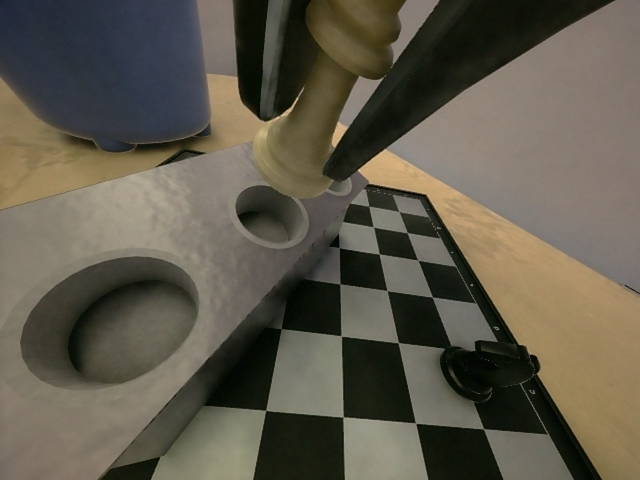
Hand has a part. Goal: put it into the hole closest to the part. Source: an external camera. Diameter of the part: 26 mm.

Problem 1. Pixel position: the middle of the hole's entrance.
(272, 212)
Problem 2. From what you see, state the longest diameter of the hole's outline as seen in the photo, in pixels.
72 px
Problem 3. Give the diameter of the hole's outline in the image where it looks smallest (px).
53 px
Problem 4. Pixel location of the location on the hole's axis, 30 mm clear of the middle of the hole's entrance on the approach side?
(303, 154)
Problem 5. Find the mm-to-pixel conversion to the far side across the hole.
1.8
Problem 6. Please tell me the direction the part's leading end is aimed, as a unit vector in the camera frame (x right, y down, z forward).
[-0.42, 0.35, 0.84]
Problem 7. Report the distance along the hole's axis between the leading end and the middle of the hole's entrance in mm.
26 mm
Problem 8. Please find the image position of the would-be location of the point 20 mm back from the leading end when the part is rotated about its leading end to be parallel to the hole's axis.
(327, 101)
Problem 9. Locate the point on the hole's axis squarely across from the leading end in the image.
(297, 165)
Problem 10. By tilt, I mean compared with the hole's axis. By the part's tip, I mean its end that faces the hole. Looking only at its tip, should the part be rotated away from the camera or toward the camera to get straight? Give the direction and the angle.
Toward the camera, 10°
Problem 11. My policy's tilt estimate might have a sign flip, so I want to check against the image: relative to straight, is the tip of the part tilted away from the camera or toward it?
The tip is tilted away from the camera.
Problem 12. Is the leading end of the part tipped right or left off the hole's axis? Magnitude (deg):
right, 2°
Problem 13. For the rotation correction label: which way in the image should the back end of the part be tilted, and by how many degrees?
Right, 2°
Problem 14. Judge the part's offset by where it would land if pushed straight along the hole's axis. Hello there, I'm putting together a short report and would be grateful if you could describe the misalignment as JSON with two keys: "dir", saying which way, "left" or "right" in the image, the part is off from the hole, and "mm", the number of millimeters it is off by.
{"dir": "left", "mm": 1}
